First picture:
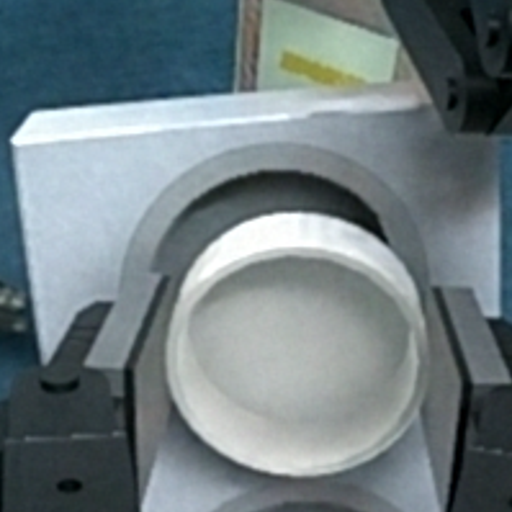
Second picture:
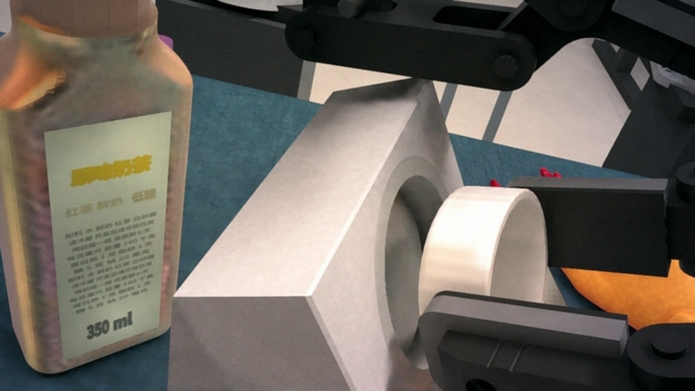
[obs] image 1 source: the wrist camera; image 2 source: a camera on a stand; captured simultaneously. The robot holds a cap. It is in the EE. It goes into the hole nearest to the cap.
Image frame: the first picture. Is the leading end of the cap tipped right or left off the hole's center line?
right
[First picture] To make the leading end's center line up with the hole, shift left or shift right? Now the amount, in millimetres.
left, 2.0 mm
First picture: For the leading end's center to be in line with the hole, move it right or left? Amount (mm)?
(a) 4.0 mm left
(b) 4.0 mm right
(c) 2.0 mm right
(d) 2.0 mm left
d
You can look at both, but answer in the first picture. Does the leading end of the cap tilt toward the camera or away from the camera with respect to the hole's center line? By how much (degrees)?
toward, 2°
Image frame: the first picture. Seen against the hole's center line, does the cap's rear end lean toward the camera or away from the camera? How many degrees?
away, 2°
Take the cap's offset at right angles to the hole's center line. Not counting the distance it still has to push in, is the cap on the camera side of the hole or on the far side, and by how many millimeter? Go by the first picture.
On the far side, 3.7 mm.
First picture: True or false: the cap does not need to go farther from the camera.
True
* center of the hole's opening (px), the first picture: (277, 296)
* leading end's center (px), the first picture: (299, 323)
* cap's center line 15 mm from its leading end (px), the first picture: (296, 366)
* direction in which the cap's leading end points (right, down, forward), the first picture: [0.03, -0.32, 0.95]
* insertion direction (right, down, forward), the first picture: [-0.13, -0.24, 0.96]
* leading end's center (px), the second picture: (455, 271)
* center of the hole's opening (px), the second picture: (425, 270)
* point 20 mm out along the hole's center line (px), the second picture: (511, 268)
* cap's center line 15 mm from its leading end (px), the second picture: (518, 281)
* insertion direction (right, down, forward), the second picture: [-0.88, 0.08, 0.47]
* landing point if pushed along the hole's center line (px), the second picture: (431, 271)
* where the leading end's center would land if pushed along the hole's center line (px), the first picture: (294, 311)
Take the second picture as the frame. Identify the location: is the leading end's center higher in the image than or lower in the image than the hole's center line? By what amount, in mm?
lower, 0.4 mm
